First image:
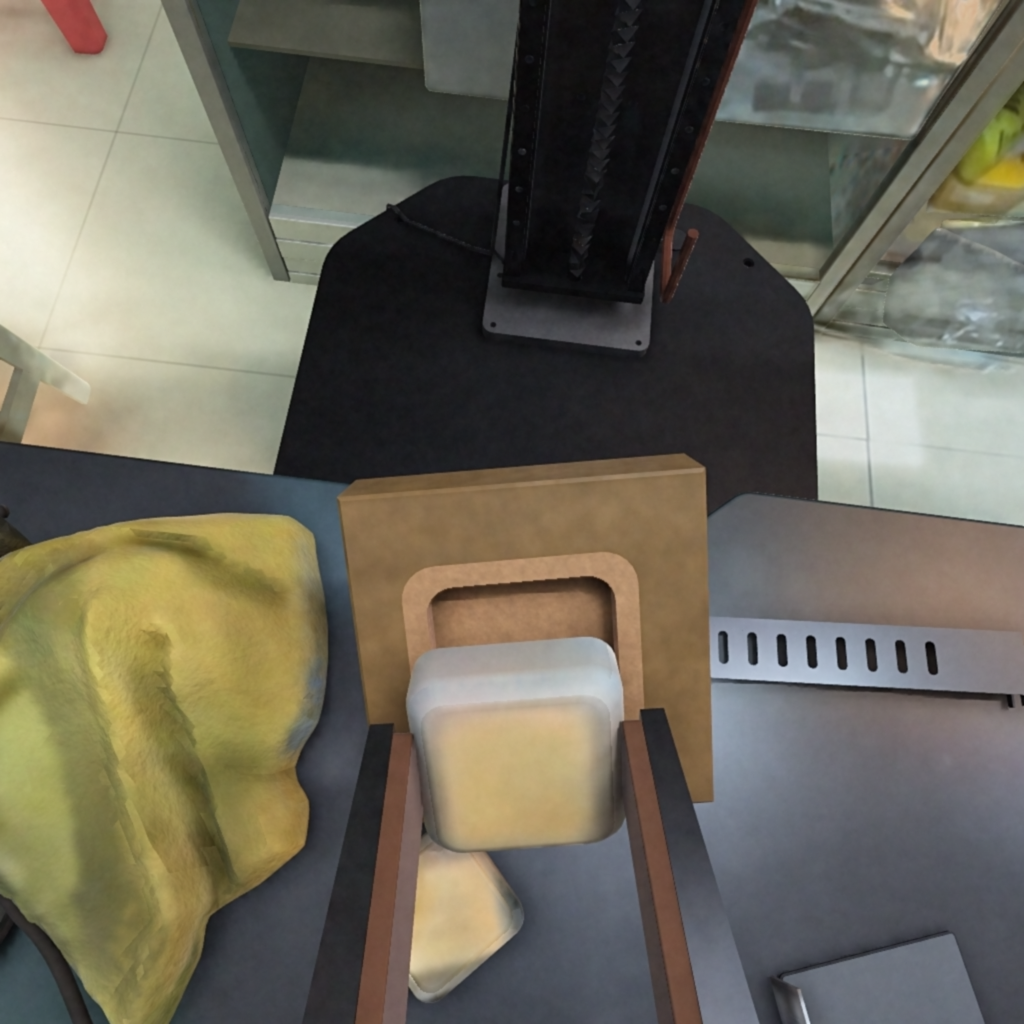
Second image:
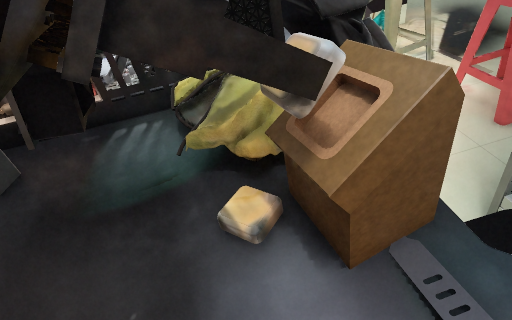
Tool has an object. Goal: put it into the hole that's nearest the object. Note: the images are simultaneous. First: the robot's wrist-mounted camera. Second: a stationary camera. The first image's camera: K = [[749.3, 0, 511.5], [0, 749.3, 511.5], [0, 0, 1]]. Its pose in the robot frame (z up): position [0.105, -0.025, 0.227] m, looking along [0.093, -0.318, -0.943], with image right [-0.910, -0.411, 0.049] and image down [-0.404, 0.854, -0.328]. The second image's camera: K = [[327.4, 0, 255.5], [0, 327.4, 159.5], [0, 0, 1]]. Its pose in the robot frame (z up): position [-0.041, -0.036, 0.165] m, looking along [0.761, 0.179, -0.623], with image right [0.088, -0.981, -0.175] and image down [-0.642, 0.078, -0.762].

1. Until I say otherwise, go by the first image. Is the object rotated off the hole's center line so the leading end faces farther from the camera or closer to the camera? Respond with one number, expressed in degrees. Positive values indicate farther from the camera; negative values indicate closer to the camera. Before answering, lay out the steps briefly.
If it were straight, the object would be seen about 29° from end-on
It's seen about 37° from end-on
Its tail end leans 37 - 29 = 8° farther from the camera, so its leading end points closer to the camera
=> -8
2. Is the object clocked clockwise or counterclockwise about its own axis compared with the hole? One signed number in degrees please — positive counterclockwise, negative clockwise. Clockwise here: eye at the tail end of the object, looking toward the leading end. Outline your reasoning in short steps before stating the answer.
Across its leading end, its midline runs from [421, 731] to [617, 717]
Matched to the hole, that would run from [421, 731] to [617, 717]
So it's rolled about 0°
=> 0
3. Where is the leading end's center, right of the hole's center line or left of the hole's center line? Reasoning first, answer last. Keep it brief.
Leading end at [519, 724], hole at [526, 670]
Gap along the axis ≈ 21.8 mm
Pushed straight in, it lands at [518, 670]
Its miss has a component of 8.0 px left
Scale that way ≈ 5.0 px/mm
Offset = 8.0 / 5.0 = 1.6 mm
=> Left
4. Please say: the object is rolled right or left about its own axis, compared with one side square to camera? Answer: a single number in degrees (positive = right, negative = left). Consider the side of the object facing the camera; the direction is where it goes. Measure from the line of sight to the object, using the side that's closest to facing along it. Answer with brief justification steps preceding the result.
Across its leading end, its midline runs from [421, 731] to [617, 717]
Square to the camera, that would run from [421, 726] to [617, 722]
So it's rolled about 3° left
=> -3
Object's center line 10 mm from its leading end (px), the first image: [520, 764]
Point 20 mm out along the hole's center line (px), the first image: [528, 719]
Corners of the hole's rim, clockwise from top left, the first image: [423, 588], [614, 573], [623, 748], [443, 761]
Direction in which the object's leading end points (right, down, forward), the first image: [0.00, -0.36, 0.93]
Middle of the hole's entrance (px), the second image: [333, 108]
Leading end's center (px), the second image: [307, 80]
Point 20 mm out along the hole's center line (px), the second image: [311, 83]
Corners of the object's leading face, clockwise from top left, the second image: [310, 42], [351, 55], [303, 123], [272, 99]
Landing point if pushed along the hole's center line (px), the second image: [331, 107]
